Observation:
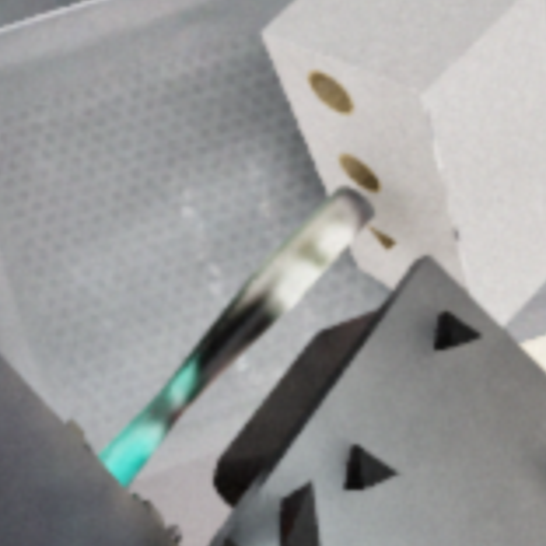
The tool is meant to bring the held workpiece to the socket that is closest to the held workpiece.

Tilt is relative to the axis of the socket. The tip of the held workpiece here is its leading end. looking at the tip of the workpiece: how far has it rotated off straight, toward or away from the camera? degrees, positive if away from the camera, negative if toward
+8°

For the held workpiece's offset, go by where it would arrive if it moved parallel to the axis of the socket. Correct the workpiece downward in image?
No

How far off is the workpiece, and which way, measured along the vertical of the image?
4.4 mm toward the bottom

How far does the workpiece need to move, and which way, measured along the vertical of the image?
4.4 mm toward the top
